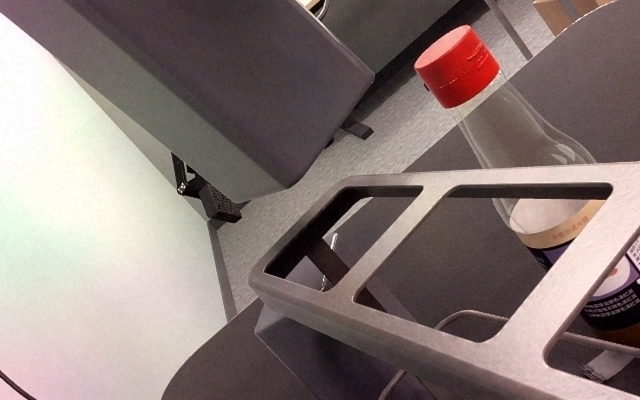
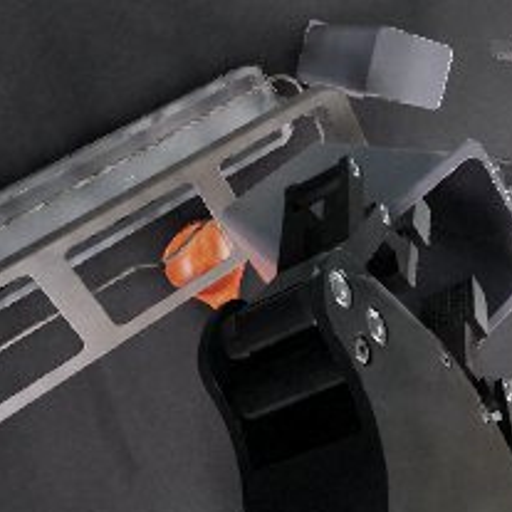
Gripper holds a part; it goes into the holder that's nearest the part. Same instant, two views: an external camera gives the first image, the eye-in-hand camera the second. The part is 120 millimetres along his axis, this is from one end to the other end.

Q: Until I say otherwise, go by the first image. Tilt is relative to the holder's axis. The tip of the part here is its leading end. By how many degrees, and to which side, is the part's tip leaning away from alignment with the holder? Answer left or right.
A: 8 degrees, right
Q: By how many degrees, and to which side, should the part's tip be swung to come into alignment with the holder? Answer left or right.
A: 8 degrees, left
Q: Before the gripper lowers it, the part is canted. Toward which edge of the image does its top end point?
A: Left
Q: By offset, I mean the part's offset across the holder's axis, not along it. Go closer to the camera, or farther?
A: Farther.
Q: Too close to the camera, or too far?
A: Too close.
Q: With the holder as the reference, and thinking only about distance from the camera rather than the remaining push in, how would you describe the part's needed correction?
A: Further from the camera
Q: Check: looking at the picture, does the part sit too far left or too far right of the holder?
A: Too far right
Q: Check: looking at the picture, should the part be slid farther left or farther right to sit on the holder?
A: Farther left
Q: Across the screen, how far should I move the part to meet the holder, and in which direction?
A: 9.9 mm to the left
